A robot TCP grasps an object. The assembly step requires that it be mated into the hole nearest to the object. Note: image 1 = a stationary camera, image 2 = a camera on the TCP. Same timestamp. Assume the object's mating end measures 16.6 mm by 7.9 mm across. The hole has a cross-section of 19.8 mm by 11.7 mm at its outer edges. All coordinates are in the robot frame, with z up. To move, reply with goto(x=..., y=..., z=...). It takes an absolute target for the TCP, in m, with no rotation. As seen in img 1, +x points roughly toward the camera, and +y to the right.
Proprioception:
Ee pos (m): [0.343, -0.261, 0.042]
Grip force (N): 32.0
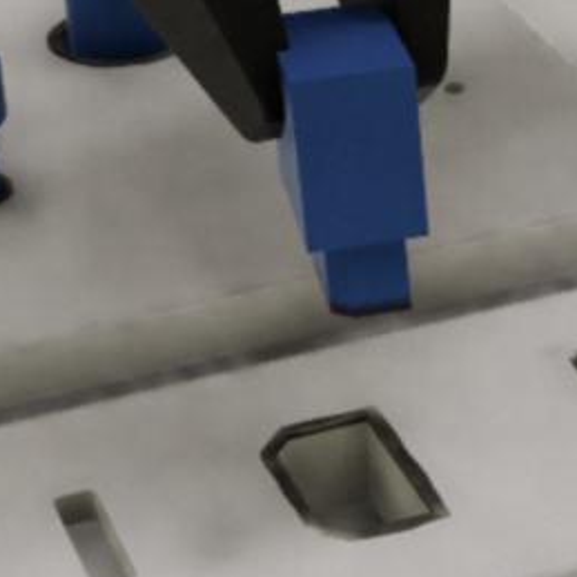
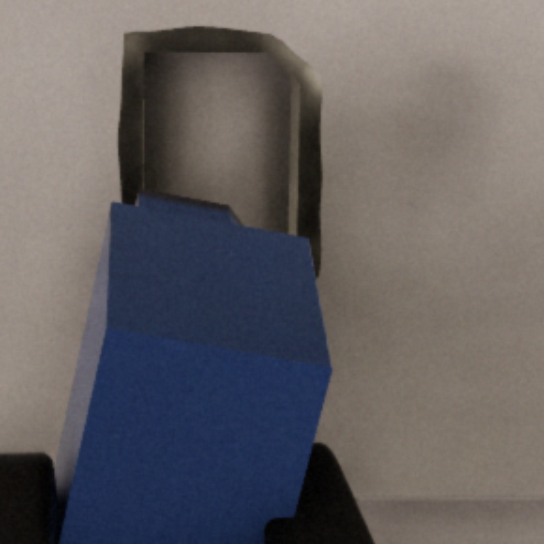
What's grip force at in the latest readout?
32.0 N
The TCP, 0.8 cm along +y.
goto(x=0.343, y=-0.253, z=0.042)
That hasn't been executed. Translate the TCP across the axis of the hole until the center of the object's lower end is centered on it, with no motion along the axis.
goto(x=0.348, y=-0.263, z=0.042)
